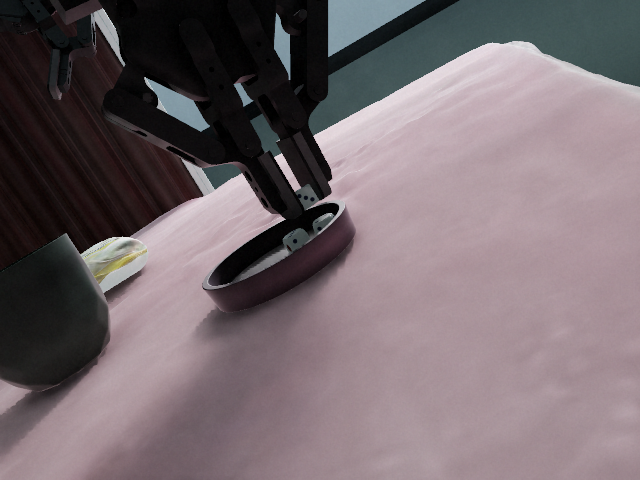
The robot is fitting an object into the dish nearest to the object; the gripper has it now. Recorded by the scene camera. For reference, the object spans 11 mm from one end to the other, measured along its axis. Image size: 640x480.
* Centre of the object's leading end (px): [311, 205]
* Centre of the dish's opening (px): [272, 242]
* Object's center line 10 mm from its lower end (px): [300, 189]
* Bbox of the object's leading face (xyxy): [302, 199, 319, 211]
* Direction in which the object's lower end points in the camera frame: [0.54, 0.83, 0.13]
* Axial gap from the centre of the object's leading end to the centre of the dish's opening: 3.6 mm
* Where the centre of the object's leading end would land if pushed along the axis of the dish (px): [314, 211]
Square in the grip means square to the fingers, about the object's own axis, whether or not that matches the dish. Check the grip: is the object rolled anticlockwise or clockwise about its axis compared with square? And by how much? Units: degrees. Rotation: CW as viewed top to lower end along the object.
Clockwise, 20°
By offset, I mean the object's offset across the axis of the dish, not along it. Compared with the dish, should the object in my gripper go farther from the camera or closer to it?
It should go closer to the camera.
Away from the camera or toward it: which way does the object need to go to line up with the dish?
toward
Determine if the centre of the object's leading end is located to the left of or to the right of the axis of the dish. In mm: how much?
Right, 26.8 mm
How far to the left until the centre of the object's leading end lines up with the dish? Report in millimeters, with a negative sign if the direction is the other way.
26.8
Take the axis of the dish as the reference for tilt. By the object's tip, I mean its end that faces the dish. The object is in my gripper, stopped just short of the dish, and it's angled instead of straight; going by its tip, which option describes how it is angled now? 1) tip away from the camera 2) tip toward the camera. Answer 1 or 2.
2
